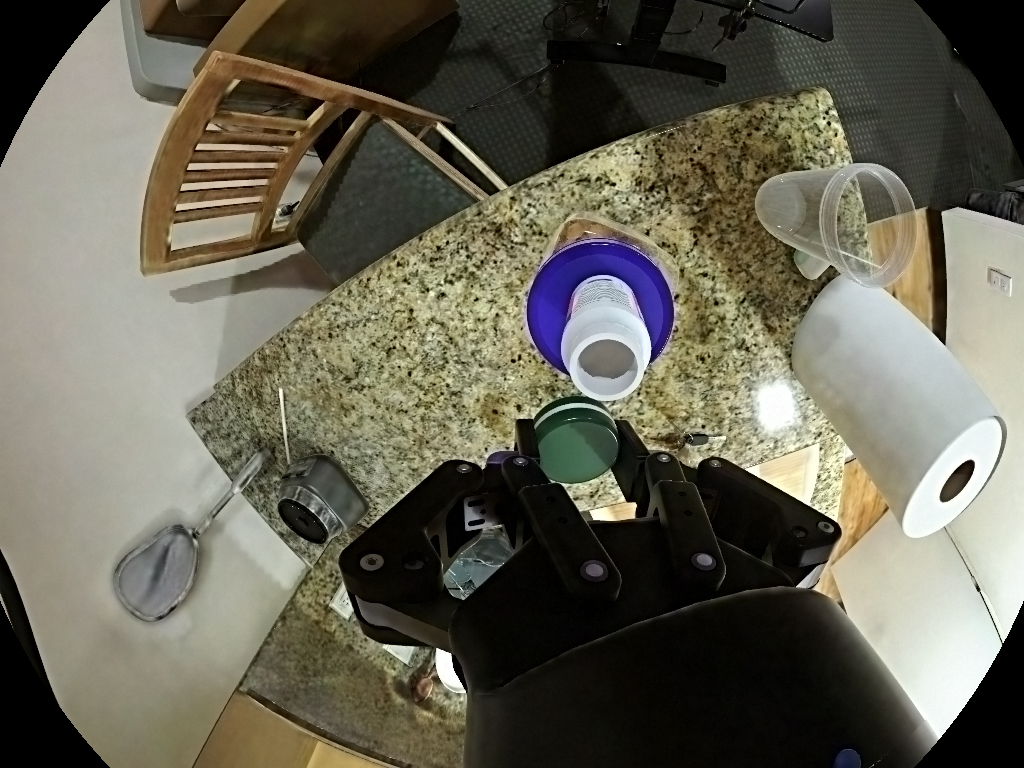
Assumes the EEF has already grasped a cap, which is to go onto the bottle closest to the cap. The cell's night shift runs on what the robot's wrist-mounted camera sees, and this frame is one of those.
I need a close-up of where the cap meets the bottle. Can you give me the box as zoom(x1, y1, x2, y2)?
zoom(430, 320, 680, 570)
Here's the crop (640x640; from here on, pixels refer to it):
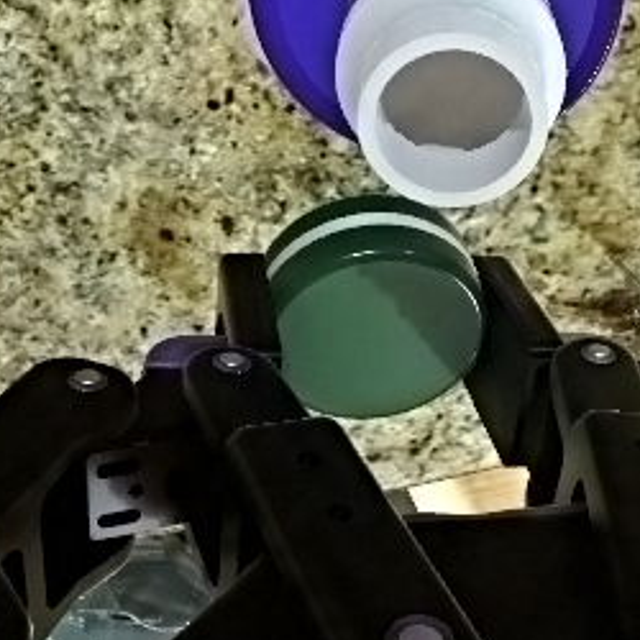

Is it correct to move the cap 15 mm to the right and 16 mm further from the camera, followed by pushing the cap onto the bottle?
Not yet. That move goes the wrong way. Tilt the cap's tail end 11° to the left and 4° nearer to the camera, pivoting on its leading end. Shift the cap 15 mm to the right and 16 mm nearer to the camera. Then slide it straight on.

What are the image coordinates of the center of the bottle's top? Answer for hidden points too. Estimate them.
[453, 123]

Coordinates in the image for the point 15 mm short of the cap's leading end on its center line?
[375, 343]

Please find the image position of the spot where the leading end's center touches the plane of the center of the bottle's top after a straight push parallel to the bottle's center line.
[375, 192]

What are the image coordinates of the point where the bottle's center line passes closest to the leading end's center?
[456, 211]

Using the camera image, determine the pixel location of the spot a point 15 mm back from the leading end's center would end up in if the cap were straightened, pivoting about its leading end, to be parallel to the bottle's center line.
[358, 339]
